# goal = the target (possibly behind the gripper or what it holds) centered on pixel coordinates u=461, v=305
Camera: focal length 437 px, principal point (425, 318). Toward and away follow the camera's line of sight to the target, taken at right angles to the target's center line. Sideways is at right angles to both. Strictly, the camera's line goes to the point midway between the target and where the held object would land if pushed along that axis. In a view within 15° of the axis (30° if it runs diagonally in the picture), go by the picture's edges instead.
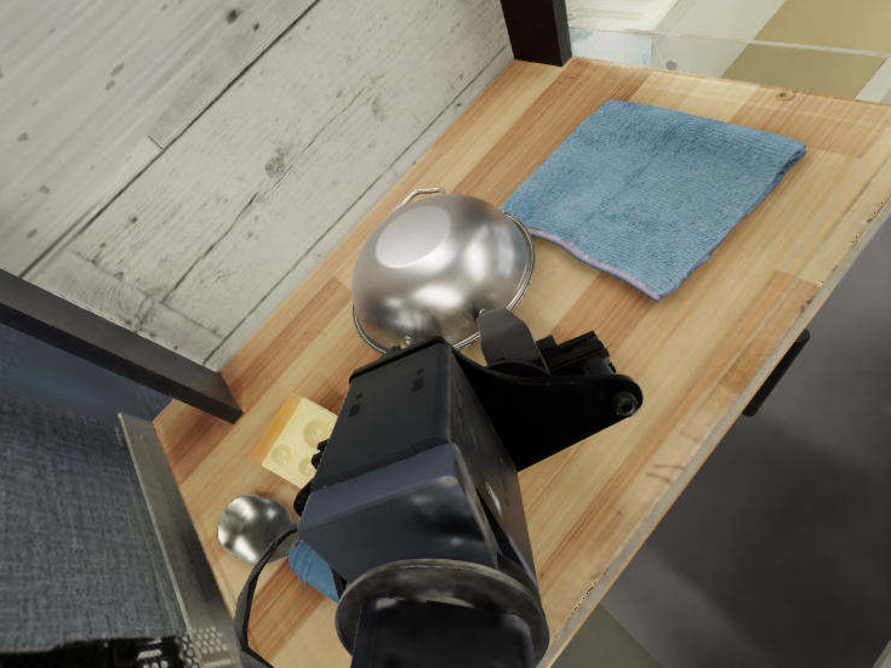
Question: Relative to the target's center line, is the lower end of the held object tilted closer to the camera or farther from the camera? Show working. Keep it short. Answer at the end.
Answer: If it were straight, the held object would be seen about 41° from end-on
It's seen about 49° from end-on
Its tail end leans 49 - 41 = 8° farther from the camera, so its lower end points closer to the camera
Final answer: Closer
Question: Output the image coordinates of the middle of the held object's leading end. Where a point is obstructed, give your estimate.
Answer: (442, 274)
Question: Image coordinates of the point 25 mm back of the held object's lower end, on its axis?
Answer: (420, 239)
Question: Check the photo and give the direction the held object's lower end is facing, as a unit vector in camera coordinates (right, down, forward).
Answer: [0.42, 0.57, 0.70]
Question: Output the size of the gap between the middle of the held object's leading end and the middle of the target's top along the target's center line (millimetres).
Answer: 34.1 mm
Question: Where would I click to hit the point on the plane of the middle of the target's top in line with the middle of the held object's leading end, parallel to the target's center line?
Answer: (464, 307)
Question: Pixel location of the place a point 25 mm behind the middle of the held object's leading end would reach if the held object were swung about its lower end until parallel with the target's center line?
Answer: (422, 244)
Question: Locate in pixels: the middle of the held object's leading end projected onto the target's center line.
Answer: (439, 272)
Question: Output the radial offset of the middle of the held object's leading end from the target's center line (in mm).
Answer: 2.3 mm
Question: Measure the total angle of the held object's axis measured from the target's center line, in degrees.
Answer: 8°
